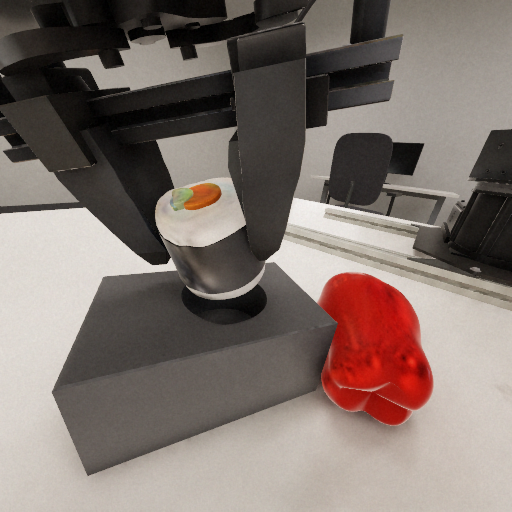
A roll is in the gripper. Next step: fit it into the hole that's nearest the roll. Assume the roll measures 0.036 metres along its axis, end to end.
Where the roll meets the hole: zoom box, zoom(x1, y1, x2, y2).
zoom(150, 160, 370, 380)
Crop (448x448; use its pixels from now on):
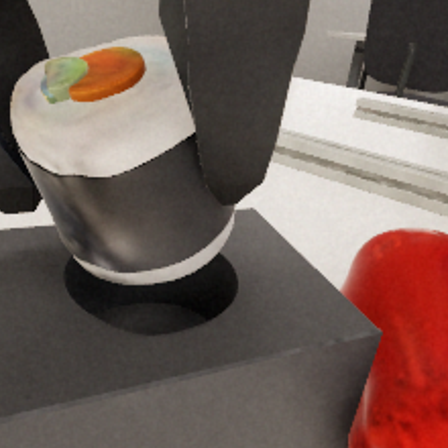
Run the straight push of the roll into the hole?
Not yet. Swing the roll's top 16° right and 16° farther from the camera, pivoting on its lower end. Then guide it straight in.
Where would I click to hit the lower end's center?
(152, 224)
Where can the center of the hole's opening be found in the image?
(150, 273)
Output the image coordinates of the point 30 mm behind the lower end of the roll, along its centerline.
(106, 93)
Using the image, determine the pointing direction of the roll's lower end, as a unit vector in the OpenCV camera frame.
[0.15, 0.75, 0.65]
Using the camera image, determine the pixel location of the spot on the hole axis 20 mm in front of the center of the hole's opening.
(155, 189)
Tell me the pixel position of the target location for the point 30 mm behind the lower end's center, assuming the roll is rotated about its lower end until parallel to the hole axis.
(160, 75)
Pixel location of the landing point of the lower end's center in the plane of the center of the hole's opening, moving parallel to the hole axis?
(150, 274)
